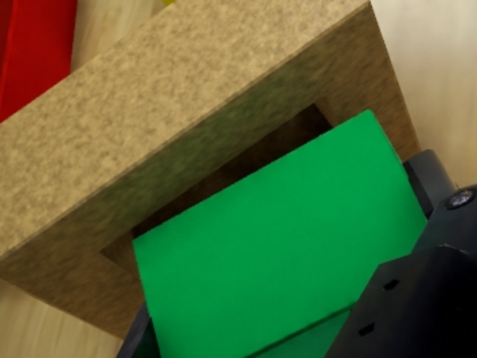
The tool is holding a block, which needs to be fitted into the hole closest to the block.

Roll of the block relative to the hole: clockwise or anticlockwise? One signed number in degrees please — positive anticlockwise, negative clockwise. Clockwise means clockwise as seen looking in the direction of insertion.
3.8
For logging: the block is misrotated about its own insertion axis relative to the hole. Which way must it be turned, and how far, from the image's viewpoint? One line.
clockwise 3.8 degrees
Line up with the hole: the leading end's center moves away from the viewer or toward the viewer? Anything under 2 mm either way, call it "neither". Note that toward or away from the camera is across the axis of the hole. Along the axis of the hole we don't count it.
Away
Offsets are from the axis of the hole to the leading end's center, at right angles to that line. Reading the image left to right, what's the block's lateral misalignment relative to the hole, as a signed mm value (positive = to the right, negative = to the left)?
+7.6 mm
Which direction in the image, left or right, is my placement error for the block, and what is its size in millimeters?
Right, 7.6 mm
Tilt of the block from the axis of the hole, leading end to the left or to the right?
Right
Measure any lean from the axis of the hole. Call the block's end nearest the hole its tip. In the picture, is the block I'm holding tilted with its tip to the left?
No
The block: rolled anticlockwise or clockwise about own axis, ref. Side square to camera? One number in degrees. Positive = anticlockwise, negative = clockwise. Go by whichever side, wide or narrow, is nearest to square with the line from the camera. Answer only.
12.9
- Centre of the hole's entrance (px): [235, 201]
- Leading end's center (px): [273, 203]
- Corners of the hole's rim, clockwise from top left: [97, 251], [324, 95], [356, 157], [160, 292]
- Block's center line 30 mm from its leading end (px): [316, 314]
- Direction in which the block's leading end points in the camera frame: [-0.29, -0.73, 0.62]
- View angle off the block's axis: 58.5°
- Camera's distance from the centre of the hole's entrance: 18.4 cm
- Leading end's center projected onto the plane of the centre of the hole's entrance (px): [256, 178]
